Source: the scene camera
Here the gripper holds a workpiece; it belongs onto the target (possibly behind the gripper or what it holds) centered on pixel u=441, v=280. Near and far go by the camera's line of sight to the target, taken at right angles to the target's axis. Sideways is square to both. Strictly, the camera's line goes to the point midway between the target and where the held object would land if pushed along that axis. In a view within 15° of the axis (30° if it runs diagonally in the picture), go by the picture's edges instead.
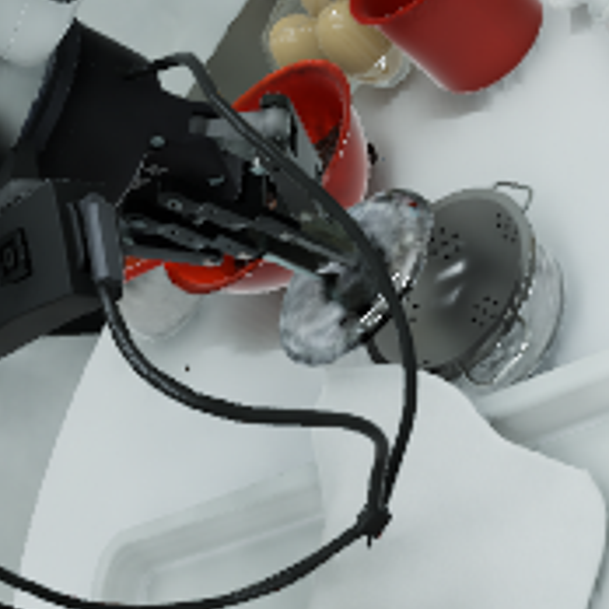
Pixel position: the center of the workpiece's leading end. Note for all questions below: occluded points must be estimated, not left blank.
(353, 275)
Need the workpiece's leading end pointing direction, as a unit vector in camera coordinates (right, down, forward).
[0.59, 0.54, 0.61]
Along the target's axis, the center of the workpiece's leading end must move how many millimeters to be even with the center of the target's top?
26 mm
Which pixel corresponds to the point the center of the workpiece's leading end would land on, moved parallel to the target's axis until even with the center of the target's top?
(390, 301)
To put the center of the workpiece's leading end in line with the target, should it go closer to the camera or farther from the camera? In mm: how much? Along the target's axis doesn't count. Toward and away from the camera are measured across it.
Unclear from this view: probably between 24 mm closer and 13 mm closer. I'd look again from closer, or from another side.
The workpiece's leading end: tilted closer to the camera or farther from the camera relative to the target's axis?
closer
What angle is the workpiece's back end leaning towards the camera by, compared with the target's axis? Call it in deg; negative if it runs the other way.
-5.8
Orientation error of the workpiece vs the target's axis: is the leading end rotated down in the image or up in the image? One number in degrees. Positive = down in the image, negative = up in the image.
+3.1
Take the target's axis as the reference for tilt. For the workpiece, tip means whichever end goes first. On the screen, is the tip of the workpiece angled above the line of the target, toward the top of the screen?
No
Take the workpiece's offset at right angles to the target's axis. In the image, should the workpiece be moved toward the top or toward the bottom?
Top
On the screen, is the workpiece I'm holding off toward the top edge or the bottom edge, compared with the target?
bottom
